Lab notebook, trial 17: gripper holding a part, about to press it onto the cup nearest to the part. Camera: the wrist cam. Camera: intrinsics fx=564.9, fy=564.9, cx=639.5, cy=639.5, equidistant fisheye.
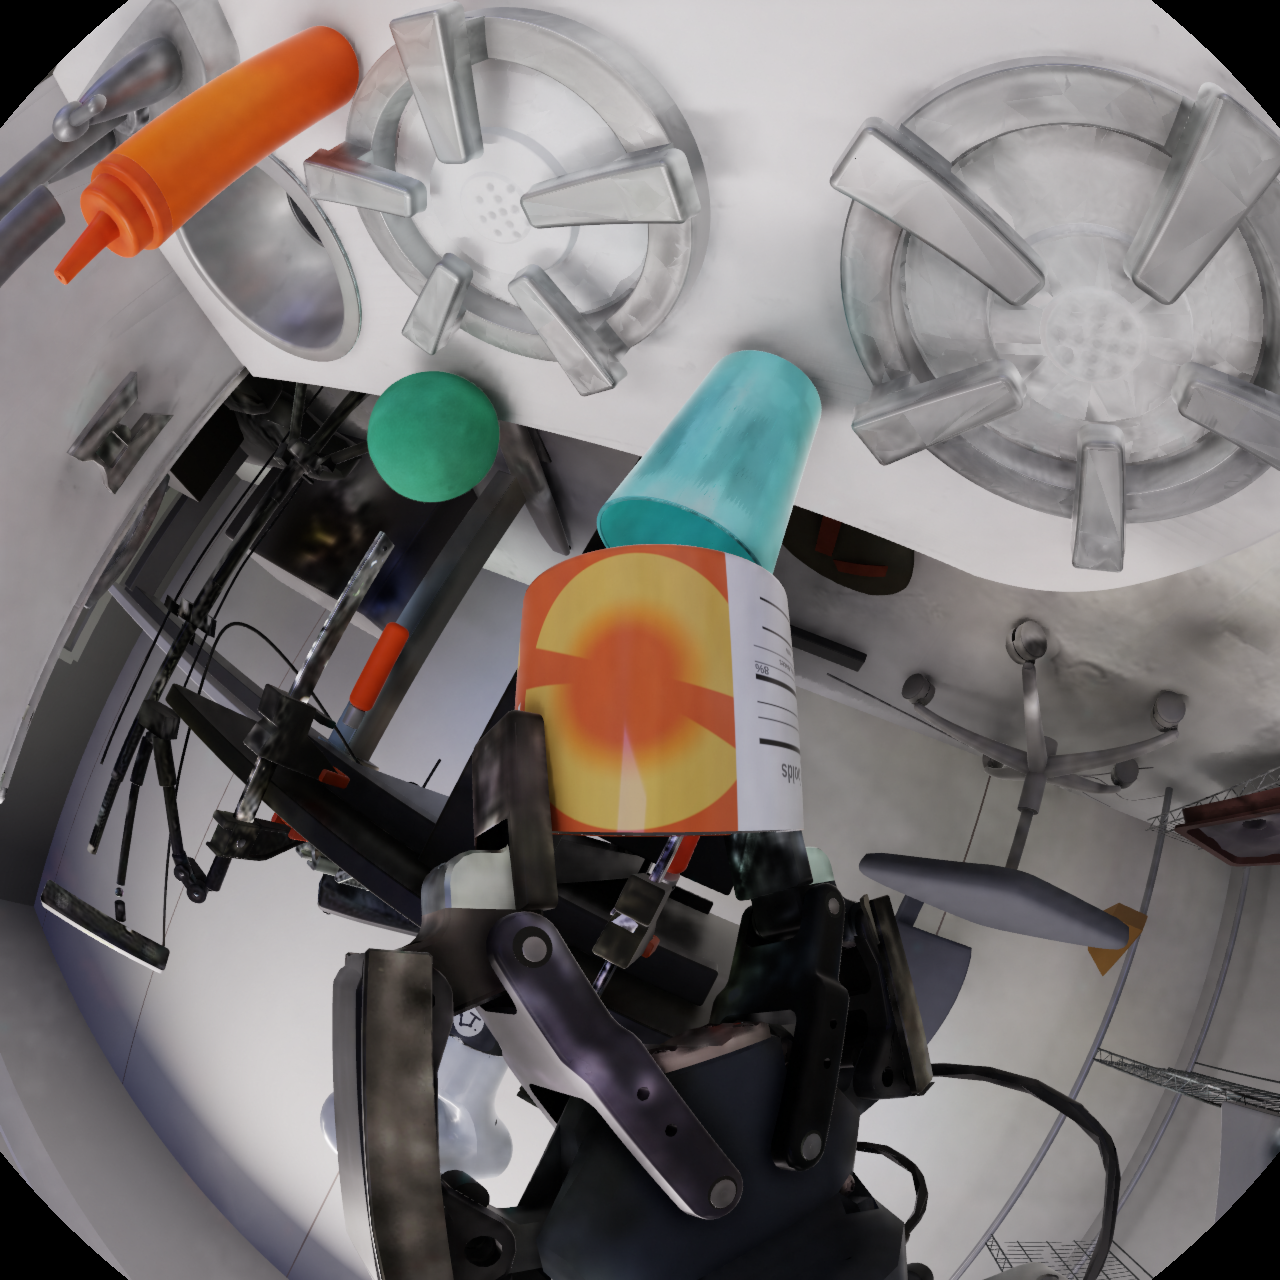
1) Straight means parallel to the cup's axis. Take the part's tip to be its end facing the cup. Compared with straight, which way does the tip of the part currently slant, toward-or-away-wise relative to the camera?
Away from the camera
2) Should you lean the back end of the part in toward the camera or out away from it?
away
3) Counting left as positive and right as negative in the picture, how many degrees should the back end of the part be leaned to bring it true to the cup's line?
25.4°
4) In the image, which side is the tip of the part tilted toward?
Left
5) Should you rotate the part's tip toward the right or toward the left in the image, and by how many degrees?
Toward the right, 25.4°
